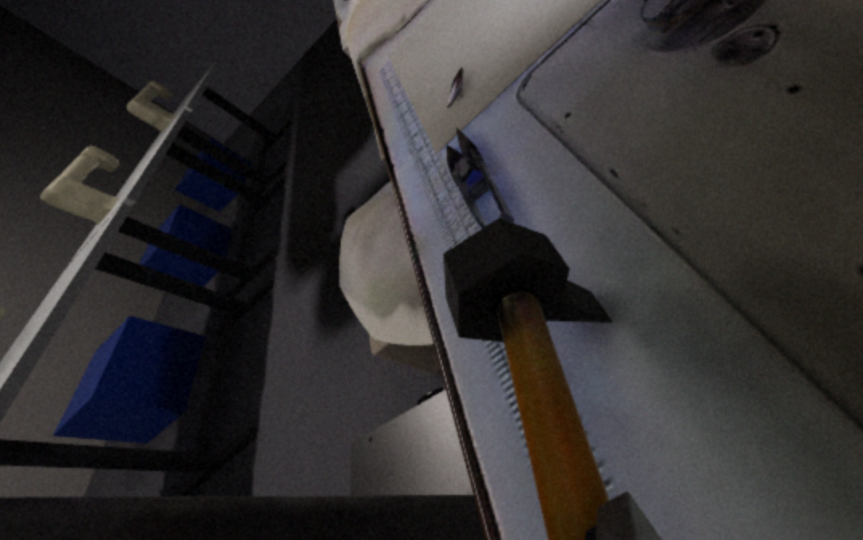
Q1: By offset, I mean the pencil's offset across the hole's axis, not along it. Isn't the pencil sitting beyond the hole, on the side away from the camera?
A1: No
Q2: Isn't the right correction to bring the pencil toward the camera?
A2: No
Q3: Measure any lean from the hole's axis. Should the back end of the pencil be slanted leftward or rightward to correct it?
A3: It should be slanted rightward.
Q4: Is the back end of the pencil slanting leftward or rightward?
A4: It slants leftward.
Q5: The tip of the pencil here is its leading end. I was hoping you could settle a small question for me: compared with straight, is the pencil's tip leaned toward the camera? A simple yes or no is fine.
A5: No
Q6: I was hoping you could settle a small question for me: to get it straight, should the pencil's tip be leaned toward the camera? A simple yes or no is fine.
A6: Yes
